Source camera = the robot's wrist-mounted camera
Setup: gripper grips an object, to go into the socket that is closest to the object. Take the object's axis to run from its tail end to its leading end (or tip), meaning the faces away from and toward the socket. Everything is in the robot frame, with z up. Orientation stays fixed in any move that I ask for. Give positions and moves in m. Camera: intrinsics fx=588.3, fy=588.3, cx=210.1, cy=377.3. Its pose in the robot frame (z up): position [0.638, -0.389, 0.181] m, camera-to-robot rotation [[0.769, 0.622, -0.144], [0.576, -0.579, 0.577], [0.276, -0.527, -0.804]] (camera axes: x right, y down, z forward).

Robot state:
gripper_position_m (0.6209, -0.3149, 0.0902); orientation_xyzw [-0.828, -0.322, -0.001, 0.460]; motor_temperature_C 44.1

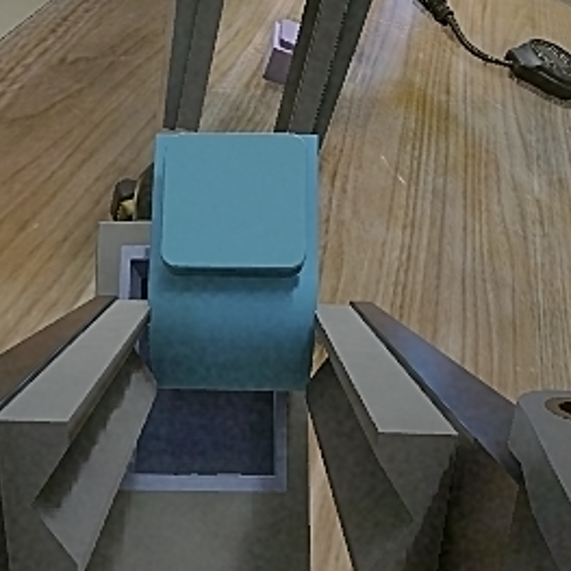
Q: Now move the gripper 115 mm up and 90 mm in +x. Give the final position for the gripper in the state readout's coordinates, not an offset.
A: (0.7109, -0.3149, 0.2052)
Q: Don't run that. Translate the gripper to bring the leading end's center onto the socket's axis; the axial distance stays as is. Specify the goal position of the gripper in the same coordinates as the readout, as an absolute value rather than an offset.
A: (0.6257, -0.3302, 0.0809)
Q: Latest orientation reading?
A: [-0.828, -0.322, -0.001, 0.460]
